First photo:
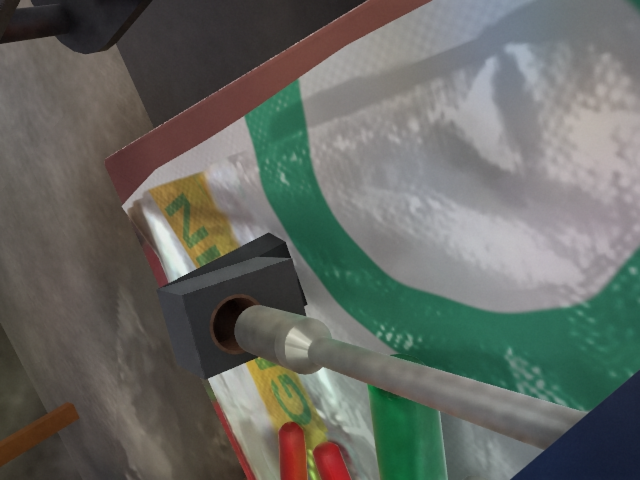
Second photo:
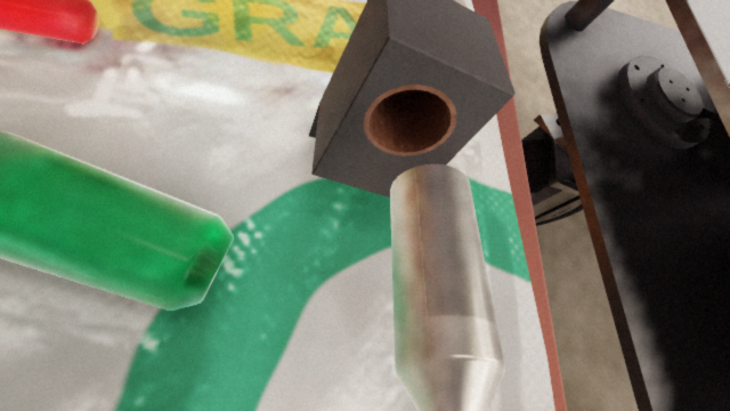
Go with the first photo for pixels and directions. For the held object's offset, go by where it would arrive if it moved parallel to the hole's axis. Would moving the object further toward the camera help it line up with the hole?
No
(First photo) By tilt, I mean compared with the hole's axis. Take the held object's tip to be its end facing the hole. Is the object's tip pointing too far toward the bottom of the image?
No
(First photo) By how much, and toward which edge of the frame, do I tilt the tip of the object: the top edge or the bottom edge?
2° toward the bottom edge
